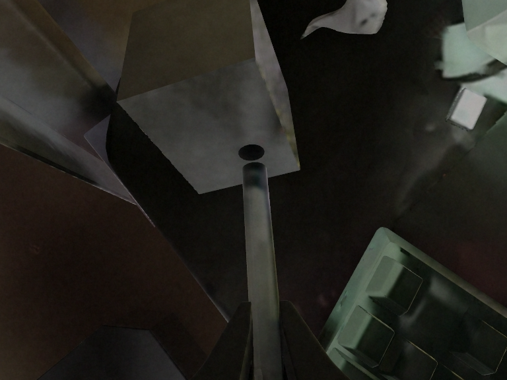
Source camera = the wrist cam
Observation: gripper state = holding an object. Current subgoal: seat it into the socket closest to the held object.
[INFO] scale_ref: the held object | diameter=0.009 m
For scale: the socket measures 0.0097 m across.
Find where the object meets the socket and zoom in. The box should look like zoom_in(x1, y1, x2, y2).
zoom_in(180, 140, 320, 280)
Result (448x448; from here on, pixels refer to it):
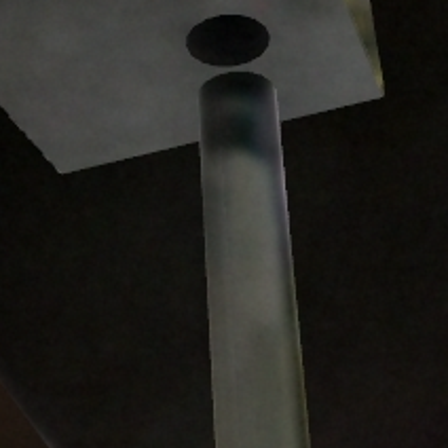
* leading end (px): (235, 81)
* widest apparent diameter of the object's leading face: 67 px
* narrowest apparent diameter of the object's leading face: 40 px
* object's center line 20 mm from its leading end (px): (246, 229)
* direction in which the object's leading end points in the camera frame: [-0.06, -0.84, 0.54]
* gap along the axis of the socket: 3.1 mm
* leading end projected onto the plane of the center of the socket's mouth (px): (234, 60)
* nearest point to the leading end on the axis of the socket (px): (229, 62)
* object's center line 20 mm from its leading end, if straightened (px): (247, 230)
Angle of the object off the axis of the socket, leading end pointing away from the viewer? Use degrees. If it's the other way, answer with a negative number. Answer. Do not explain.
0
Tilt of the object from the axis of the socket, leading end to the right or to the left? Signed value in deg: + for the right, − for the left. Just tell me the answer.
0
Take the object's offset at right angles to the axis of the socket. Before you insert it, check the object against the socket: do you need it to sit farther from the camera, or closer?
Closer
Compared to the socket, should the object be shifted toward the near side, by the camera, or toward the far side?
Toward the near side, 3.7 mm.
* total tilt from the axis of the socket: 0 deg
